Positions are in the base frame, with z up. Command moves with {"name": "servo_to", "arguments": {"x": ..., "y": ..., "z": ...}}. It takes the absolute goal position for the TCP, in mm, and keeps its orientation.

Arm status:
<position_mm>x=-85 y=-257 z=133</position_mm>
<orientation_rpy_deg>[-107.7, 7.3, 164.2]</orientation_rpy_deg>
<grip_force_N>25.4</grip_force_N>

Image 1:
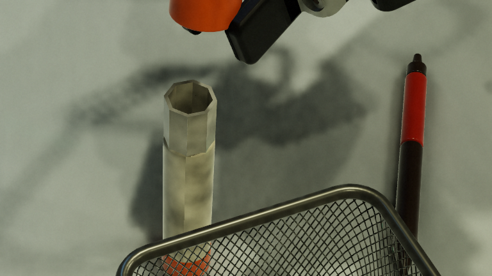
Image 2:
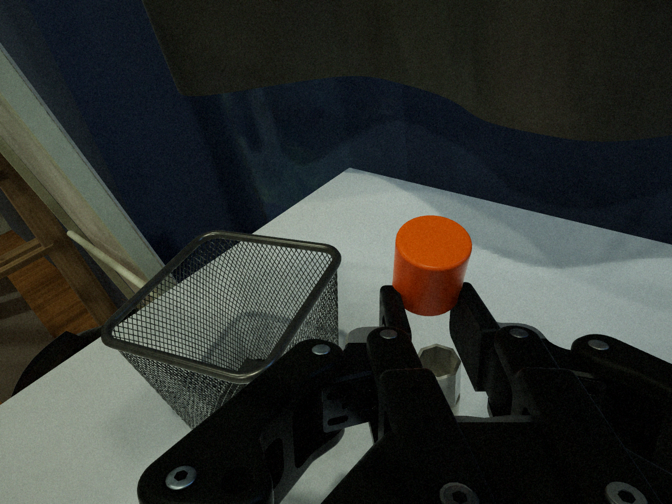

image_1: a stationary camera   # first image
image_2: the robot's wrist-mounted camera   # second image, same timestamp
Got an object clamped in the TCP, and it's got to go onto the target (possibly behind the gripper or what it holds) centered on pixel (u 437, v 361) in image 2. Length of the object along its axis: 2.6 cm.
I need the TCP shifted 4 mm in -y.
{"name": "servo_to", "arguments": {"x": -85, "y": -261, "z": 133}}

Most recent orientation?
[-107.7, 7.3, 164.2]

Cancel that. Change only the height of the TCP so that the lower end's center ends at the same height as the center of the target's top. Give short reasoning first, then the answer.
Now at x=-85 y=-257 z=133
Move by x=0 y=0 z=-42
x: -85 + 0 = -85
y: -257 + 0 = -257
z: 133 - 42 = 91
=> {"name": "servo_to", "arguments": {"x": -85, "y": -257, "z": 91}}
